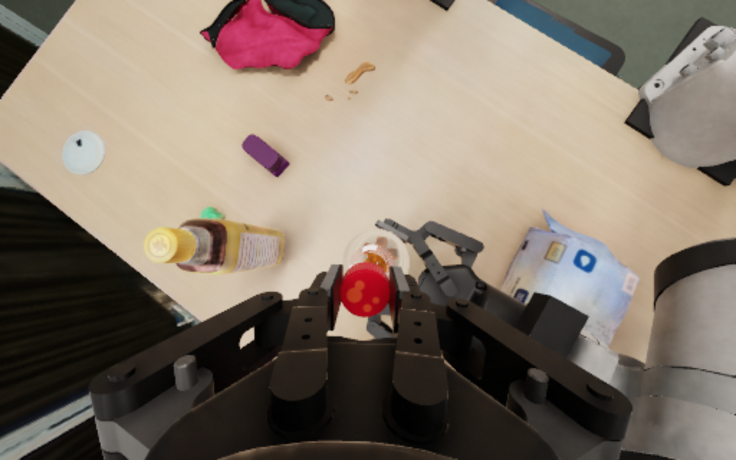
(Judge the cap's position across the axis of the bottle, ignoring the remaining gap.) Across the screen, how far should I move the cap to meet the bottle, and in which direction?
3 mm to the right

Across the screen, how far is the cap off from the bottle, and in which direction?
3 mm to the left

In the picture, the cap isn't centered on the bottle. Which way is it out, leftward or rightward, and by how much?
Leftward, 3 mm

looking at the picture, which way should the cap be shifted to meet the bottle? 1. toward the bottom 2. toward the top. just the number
2

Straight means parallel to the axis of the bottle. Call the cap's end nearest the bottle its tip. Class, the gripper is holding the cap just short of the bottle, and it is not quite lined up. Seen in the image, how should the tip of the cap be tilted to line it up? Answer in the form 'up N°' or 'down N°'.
down 12.0°

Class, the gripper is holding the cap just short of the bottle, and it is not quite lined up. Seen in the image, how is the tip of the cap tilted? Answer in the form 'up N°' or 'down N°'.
up 12.0°
